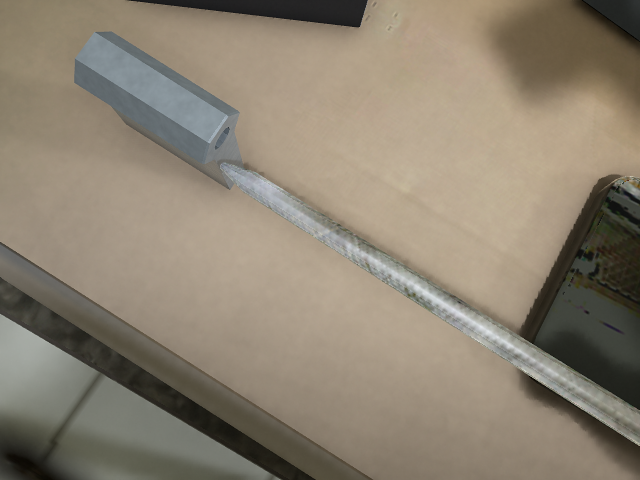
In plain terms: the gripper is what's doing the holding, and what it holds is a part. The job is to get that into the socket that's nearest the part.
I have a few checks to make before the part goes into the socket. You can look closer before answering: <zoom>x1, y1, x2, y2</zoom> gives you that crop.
<zoom>170, 90, 330, 250</zoom>
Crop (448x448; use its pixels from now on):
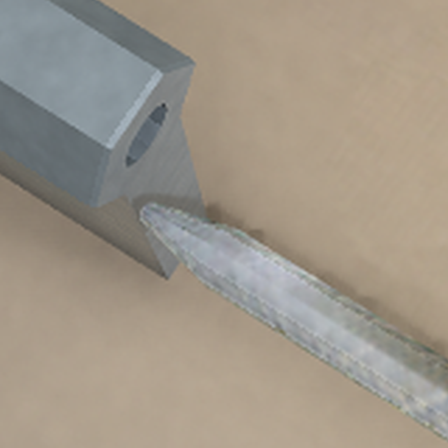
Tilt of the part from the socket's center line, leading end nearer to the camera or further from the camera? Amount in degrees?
19° further
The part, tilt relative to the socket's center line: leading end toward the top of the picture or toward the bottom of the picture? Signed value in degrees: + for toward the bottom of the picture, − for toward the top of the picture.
1
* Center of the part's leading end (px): (147, 212)
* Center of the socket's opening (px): (146, 135)
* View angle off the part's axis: 58°
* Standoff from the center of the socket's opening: 3.0 mm
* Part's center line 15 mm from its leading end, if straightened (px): (295, 305)
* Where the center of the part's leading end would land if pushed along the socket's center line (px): (118, 193)
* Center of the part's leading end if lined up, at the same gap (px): (176, 154)
